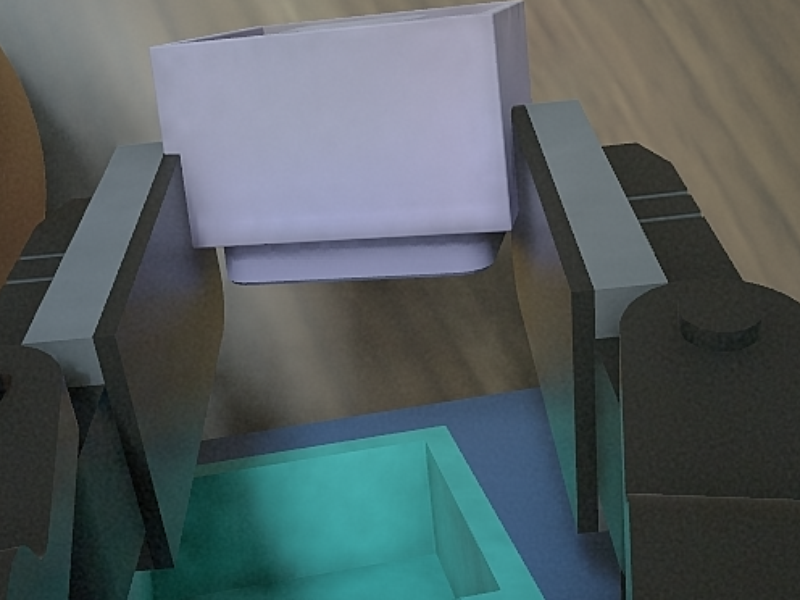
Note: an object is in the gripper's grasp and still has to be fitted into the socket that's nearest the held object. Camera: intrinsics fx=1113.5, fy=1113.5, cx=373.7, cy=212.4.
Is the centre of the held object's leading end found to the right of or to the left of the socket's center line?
Right
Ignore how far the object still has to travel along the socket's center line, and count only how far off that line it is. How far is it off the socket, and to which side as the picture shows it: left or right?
11.8 mm to the right
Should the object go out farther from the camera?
No
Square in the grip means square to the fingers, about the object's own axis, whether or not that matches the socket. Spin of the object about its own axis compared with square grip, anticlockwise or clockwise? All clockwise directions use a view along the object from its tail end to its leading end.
Clockwise
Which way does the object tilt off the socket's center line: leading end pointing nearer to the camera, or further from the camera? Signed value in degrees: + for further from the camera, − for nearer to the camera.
-1
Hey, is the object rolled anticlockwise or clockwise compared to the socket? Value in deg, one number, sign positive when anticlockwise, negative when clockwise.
-21
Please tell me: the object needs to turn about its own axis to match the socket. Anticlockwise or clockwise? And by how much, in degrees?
Anticlockwise, 21°
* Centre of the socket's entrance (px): [295, 532]
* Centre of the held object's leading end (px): [379, 246]
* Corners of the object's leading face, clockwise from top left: [218, 287], [294, 225], [516, 212], [490, 275]
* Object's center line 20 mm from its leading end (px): [359, 58]
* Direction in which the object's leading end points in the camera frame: [0.11, 0.97, 0.20]
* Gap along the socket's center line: 24.0 mm
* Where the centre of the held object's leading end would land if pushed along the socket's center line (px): [401, 456]
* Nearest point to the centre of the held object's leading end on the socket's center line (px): [265, 297]
